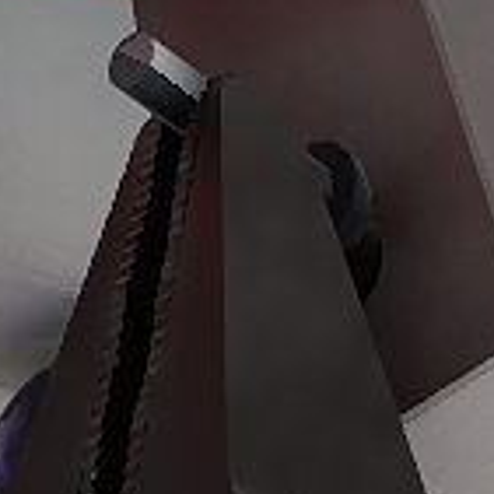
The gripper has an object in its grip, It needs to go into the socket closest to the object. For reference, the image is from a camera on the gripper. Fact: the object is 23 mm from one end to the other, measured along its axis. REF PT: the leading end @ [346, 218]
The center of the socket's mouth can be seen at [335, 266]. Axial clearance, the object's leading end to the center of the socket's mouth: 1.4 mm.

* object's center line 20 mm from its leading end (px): [146, 70]
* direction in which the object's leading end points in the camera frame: [0.68, 0.56, 0.48]
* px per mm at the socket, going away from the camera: 10.4
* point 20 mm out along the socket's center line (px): [123, 142]
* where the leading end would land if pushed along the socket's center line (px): [360, 226]
